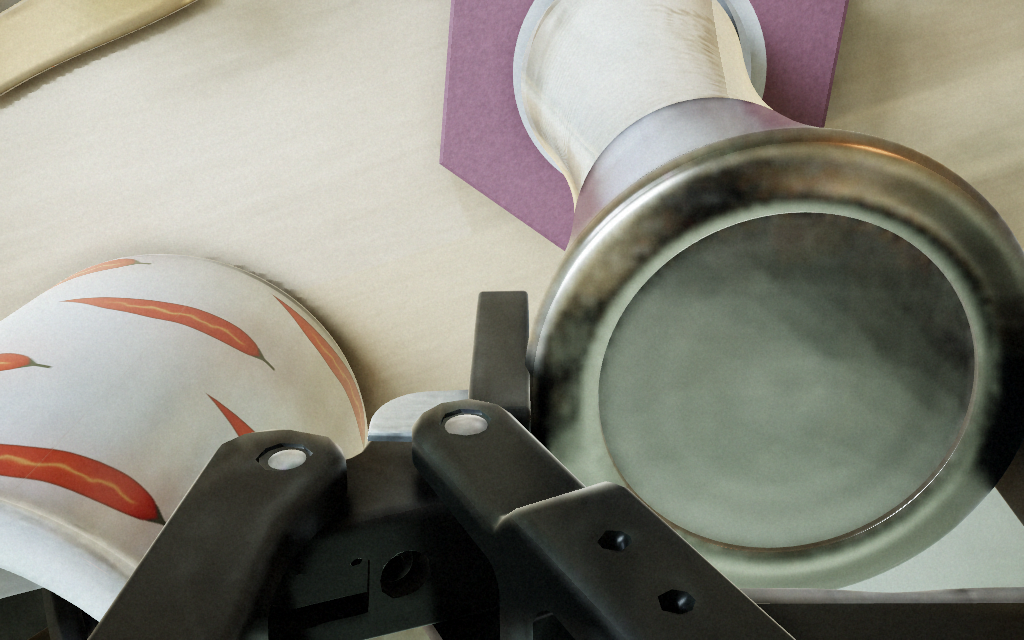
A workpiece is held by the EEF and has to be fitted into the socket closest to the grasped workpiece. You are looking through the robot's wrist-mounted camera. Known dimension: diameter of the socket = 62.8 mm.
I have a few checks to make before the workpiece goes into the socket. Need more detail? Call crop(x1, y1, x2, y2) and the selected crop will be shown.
crop(320, 0, 850, 530)
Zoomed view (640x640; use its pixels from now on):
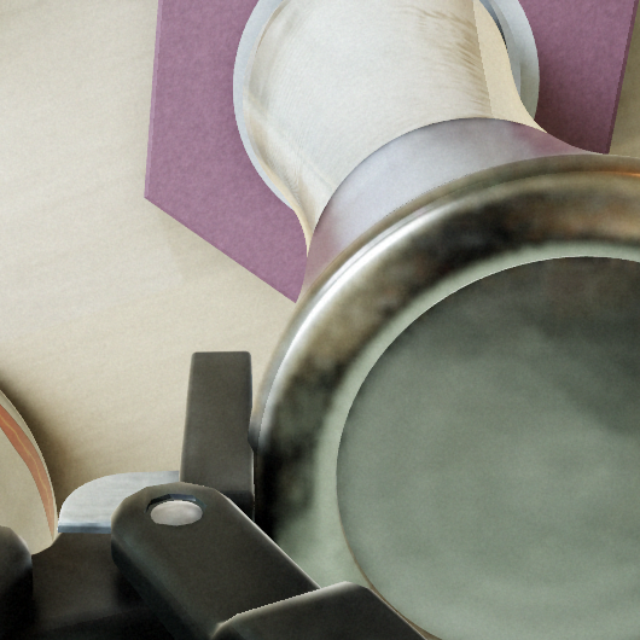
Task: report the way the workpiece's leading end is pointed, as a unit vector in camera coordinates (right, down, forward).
[0.00, -0.40, 0.92]
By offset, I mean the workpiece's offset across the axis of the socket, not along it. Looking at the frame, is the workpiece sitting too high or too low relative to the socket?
Too low
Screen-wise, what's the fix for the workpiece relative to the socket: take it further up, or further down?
Take it further up on the screen.
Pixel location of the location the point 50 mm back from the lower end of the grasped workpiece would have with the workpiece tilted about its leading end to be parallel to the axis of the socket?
(392, 136)
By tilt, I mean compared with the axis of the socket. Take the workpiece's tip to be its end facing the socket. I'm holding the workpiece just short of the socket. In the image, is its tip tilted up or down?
Up
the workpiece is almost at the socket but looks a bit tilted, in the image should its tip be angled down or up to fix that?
its tip should be angled down.
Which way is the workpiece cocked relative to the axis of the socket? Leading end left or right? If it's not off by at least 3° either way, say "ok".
ok
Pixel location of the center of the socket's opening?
(385, 89)
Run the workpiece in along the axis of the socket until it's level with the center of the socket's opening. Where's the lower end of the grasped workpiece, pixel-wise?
(375, 94)
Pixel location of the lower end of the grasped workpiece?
(376, 97)
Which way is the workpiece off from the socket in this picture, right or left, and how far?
Left, 2.2 mm
